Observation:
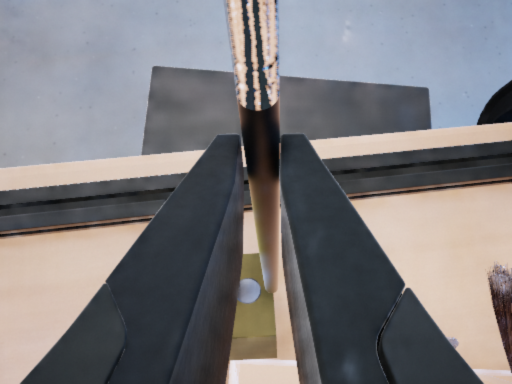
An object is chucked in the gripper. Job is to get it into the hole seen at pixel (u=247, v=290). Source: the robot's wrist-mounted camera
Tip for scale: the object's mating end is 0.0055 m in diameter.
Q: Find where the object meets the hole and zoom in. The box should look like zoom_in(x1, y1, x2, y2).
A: zoom_in(210, 230, 320, 340)
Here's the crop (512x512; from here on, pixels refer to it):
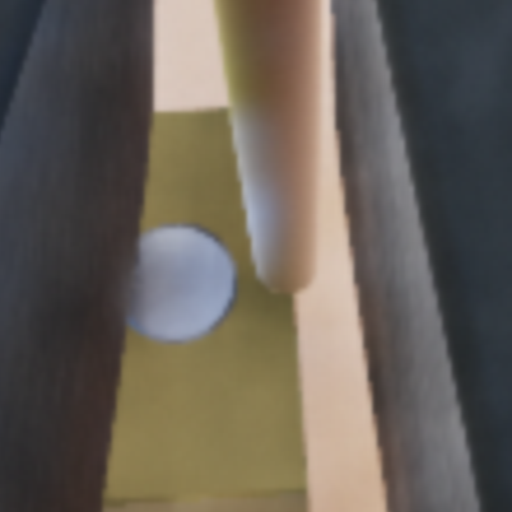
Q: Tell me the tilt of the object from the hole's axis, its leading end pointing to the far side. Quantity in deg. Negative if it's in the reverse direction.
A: 4
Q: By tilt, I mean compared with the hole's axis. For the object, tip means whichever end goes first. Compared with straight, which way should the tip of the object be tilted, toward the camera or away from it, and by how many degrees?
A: Toward the camera, 4°
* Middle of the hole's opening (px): (176, 282)
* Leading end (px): (287, 267)
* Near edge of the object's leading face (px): (292, 298)
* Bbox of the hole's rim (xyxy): [119, 227, 232, 337]
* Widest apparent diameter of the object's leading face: 64 px
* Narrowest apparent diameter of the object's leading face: 63 px
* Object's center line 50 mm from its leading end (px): (270, 31)
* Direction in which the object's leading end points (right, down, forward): [0.05, 0.46, 0.89]
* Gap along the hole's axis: 2.1 mm
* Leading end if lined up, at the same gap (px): (174, 273)
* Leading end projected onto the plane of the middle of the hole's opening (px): (288, 275)
